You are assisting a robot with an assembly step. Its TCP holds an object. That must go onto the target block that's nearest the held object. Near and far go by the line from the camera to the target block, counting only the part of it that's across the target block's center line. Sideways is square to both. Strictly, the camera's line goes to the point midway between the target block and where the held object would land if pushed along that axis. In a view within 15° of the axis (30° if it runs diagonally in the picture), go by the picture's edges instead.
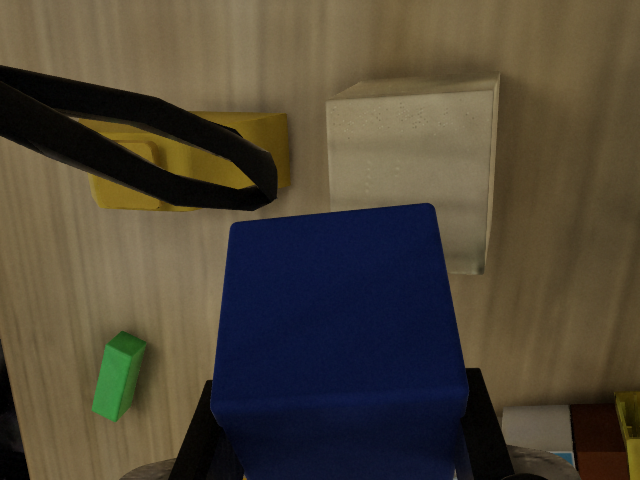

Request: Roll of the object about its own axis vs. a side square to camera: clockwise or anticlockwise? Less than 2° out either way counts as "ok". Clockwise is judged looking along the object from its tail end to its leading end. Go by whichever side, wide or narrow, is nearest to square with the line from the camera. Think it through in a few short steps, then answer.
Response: Across its leading end, its midline runs from [247, 277] to [430, 267]
Square to the camera, that would run from [246, 274] to [429, 271]
So it's rolled about 4° anticlockwise
Answer: Anticlockwise
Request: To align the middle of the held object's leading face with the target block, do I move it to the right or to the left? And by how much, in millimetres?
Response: 5.8 mm right
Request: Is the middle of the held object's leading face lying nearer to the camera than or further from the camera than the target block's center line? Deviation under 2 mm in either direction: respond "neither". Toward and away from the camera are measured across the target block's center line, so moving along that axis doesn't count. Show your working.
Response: Leading end at [337, 272], target block at [405, 189]
Gap along the axis ≈ 46.4 mm
Pushed straight on, it lands at [371, 216]
Its miss has a component of 39.3 px further from the camera
Scale that way ≈ 2.77 px/mm
Offset = 39.3 / 2.77 = 14.2 mm
Answer: Further
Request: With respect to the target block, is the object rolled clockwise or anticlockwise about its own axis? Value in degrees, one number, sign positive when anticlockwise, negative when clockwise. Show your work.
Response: Across its leading end, its midline runs from [247, 277] to [430, 267]
Matched to the target block, that would run from [247, 279] to [430, 266]
So it's rolled about 1° clockwise
Answer: -1
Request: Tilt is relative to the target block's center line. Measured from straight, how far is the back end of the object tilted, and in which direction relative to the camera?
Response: 19°, away from the camera
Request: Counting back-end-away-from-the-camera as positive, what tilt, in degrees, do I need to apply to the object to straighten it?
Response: -19 degrees
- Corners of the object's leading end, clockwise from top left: [227, 212], [434, 198], [426, 321], [263, 329]
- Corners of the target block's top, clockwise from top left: [323, 91], [495, 90], [484, 283], [332, 272]
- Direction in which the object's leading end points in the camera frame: [0.00, -0.76, 0.65]
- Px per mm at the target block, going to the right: 3.0
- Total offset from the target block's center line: 15.3 mm
